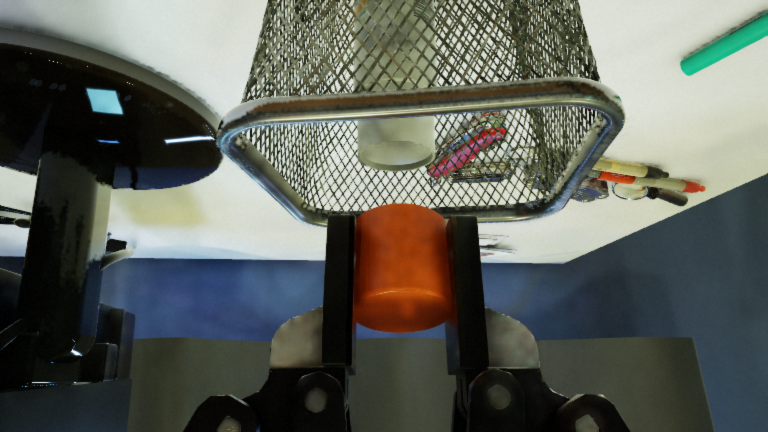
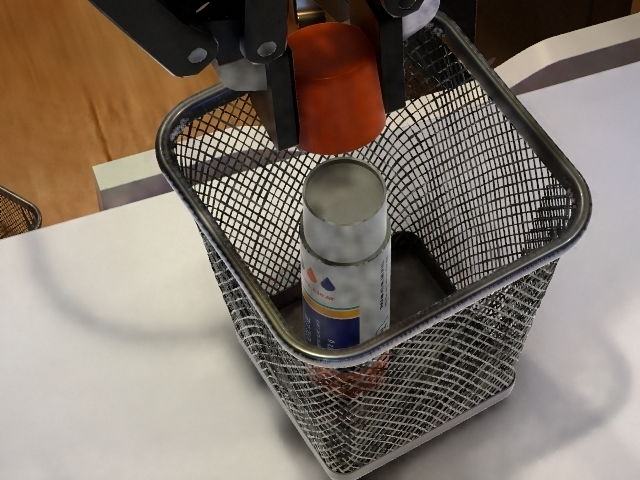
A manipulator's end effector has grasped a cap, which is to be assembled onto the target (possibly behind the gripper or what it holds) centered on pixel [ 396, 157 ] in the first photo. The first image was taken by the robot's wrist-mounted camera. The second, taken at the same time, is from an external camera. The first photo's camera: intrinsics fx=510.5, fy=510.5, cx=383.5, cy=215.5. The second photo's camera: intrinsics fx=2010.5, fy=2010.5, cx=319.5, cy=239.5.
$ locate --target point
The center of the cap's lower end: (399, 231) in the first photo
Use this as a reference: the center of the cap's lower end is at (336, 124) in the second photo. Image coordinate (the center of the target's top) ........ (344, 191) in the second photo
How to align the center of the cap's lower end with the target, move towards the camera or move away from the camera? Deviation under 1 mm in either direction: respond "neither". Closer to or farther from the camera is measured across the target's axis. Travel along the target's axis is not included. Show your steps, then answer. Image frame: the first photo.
The first photo: leading end at (399, 231), target at (396, 157)
The second photo: leading end at (336, 124), target at (344, 191)
Let g be the gap along the axis, d the offset away from the first photo's camera, and s the offset to the right in the first photo
s ≈ 0.5 mm
In the first photo it looks 20.8 mm out along the axis: 0.92 g + 0.39 d = 20.8
In the second photo it looks 18.2 mm out along the axis: 0.57 g - 0.74 d + 0.36 s = 18.2
Solving: g = 24.8 mm, d = -5.2 mm
Final answer: away
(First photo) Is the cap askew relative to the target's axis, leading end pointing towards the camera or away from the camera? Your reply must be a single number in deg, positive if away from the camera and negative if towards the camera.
18
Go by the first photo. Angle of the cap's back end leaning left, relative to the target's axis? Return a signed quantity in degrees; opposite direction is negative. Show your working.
Leading end at (399, 231)
20 mm back along its center line: (401, 295)
If it were straight, that would be at (400, 302)
The difference has a component of 0.8 px right
At about 3.76 px/mm, that's 0.8 / 3.76 = 0.2 mm
Its back end leans asin(0.2 / 20) = 1° that way, so its leading end points left
Final answer: -1
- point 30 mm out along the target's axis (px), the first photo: (397, 253)
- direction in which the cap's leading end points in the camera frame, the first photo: [-0.01, -0.82, 0.57]
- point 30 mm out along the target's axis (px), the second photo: (343, 128)
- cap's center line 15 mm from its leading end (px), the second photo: (328, 80)
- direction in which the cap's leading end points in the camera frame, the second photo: [0.15, 0.76, 0.64]
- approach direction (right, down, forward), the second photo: [0.02, 0.54, 0.84]
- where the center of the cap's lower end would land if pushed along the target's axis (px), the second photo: (337, 176)
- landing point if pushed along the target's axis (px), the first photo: (398, 150)
